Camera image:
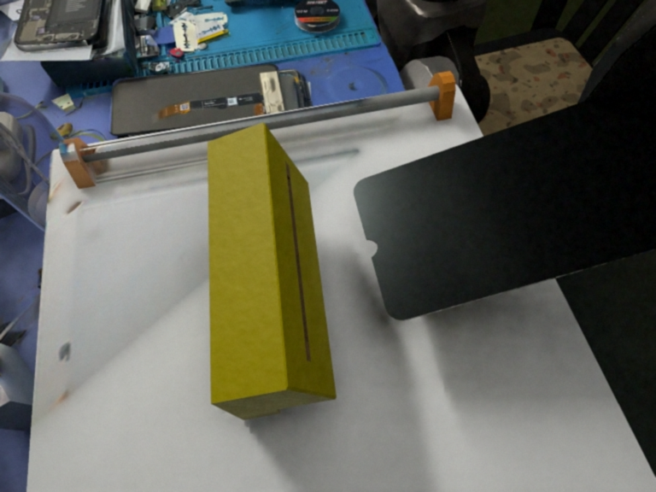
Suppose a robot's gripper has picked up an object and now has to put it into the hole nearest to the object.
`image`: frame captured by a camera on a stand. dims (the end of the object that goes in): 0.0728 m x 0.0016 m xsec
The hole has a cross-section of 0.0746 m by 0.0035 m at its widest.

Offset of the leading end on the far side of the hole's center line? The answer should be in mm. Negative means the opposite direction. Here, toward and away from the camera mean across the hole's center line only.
27
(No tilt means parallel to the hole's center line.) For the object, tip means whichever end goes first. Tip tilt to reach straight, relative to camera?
4° away from the camera.
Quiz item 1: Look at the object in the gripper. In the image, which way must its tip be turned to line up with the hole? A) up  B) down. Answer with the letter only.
A
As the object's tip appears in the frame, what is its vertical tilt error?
Tip tilted down
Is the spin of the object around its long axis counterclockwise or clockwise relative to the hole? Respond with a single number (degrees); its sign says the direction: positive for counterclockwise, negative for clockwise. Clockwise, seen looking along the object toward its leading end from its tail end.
1
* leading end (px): [368, 248]
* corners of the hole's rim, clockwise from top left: [287, 174], [290, 178], [308, 342], [305, 340]
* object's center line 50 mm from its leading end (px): [477, 214]
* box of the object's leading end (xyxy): [351, 187, 388, 318]
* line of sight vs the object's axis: 85°
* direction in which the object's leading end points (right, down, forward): [-0.94, 0.31, 0.17]
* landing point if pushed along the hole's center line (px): [318, 261]
